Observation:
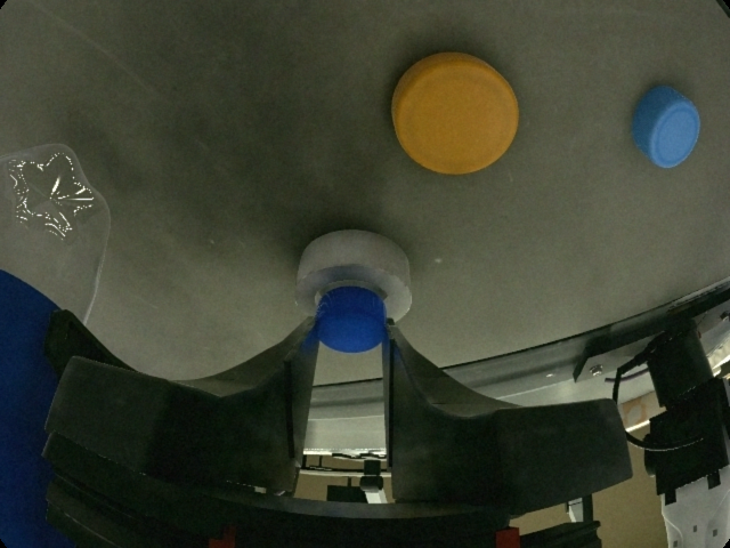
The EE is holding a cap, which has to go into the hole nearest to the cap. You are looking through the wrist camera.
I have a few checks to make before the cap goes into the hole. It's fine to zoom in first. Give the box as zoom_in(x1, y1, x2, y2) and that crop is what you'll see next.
zoom_in(270, 250, 420, 400)
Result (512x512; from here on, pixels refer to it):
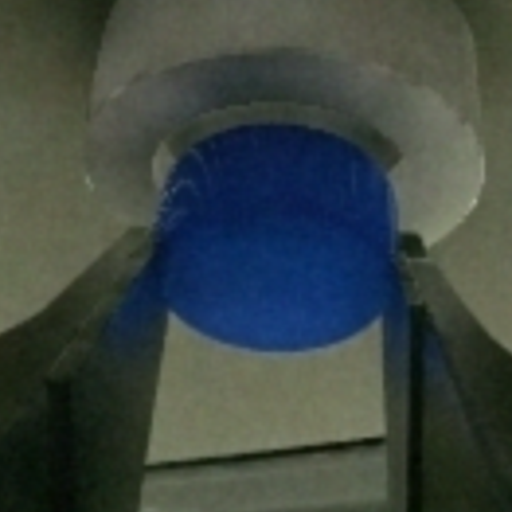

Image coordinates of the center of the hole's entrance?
[281, 182]

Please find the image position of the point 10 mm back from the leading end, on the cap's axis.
[274, 268]

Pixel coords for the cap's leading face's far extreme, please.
[274, 283]

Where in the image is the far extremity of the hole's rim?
[277, 247]

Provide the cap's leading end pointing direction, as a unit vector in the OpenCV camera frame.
[0.02, -0.65, 0.76]

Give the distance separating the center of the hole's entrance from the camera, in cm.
14.3 cm

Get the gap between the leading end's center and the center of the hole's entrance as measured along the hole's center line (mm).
4.6 mm

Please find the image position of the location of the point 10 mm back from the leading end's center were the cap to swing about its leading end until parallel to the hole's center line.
[274, 276]

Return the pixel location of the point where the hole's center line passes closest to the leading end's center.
[279, 211]

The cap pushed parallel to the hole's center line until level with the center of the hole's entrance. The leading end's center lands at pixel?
[280, 180]

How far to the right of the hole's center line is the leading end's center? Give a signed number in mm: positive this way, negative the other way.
-0.2

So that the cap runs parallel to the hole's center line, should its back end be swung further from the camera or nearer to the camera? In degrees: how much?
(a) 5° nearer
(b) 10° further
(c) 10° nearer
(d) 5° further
b

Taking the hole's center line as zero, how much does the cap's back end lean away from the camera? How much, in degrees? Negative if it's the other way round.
-10
